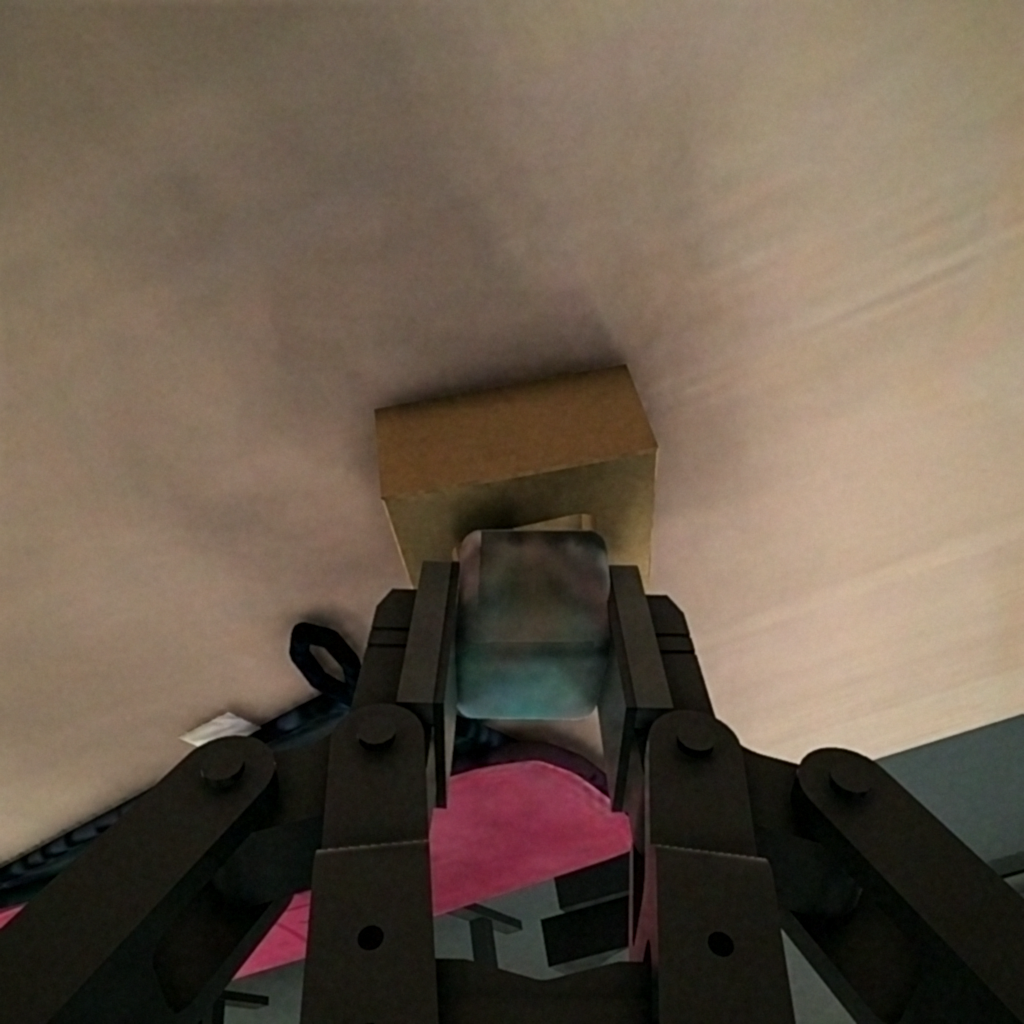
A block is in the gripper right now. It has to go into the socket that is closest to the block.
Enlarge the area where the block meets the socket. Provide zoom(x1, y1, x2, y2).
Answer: zoom(360, 410, 730, 780)
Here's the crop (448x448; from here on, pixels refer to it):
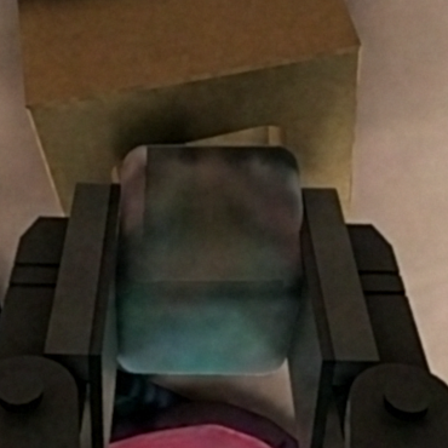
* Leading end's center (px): (205, 189)
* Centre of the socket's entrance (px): (203, 194)
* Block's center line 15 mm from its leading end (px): (205, 273)
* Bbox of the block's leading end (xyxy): [126, 132, 295, 239]
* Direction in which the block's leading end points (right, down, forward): [0.01, -0.76, 0.65]
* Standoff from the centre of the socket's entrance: 4.6 mm
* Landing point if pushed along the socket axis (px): (200, 166)
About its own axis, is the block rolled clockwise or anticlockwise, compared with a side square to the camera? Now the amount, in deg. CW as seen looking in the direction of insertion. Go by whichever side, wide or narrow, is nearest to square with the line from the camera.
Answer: 3.7° clockwise
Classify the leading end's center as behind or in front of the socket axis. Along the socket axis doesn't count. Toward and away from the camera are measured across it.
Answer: In front
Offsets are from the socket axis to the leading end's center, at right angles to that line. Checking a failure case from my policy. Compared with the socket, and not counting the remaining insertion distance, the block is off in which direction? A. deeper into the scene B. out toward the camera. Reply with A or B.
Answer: B
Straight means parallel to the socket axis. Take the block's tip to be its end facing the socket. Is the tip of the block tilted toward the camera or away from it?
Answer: away
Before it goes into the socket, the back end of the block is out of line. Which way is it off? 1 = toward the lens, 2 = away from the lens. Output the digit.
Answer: 1
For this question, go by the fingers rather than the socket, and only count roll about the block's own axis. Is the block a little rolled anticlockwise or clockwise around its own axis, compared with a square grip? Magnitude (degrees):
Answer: 1.3° clockwise
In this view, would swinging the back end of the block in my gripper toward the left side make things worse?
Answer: Yes
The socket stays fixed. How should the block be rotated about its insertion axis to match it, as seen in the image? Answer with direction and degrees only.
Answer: counterclockwise 8.0 degrees
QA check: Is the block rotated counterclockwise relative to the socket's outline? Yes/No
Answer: No
